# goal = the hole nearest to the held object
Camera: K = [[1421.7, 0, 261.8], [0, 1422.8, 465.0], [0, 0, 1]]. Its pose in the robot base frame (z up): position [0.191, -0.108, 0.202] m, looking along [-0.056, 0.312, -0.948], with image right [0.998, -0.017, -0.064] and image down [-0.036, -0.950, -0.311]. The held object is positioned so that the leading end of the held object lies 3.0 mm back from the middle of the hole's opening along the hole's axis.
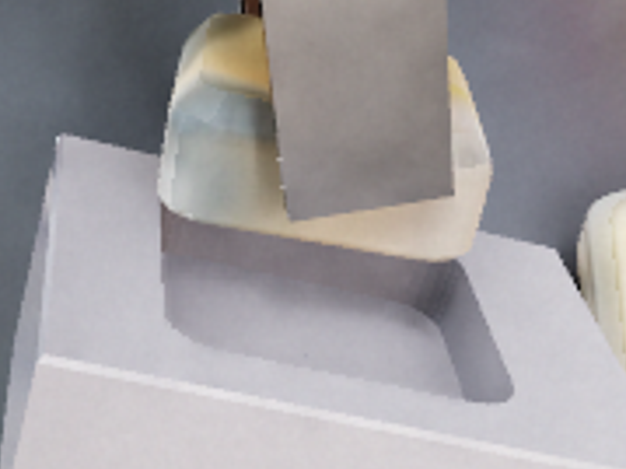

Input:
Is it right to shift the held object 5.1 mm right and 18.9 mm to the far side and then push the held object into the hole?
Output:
No. That move goes the wrong way. Tilt the held object's back end 6 degrees right, pivoting on its leading end. Twist it 6 degrees counterclockwise, as seen from its back end. Shift the held object 5.1 mm right and 18.9 mm to the near side. Then push it straight in.

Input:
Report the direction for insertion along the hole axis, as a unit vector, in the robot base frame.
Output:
[-0.33, -0.59, -0.73]

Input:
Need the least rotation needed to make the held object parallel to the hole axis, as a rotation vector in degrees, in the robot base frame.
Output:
[0, 4, -4]

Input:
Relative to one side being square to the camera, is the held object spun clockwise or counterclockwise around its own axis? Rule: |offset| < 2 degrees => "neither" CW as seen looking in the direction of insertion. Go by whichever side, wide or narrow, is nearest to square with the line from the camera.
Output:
counterclockwise

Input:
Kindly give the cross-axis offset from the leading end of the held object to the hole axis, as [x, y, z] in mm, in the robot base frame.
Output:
[2.4, -15.7, 11.6]

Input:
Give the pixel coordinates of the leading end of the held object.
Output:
(312, 183)

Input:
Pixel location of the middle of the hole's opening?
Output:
(328, 288)

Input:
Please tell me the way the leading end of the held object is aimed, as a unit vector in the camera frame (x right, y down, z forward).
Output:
[-0.17, 0.82, 0.54]

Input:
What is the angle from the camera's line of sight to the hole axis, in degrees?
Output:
66

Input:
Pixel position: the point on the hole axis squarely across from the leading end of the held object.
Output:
(337, 262)

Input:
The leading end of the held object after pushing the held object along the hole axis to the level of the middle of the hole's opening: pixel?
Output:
(305, 206)
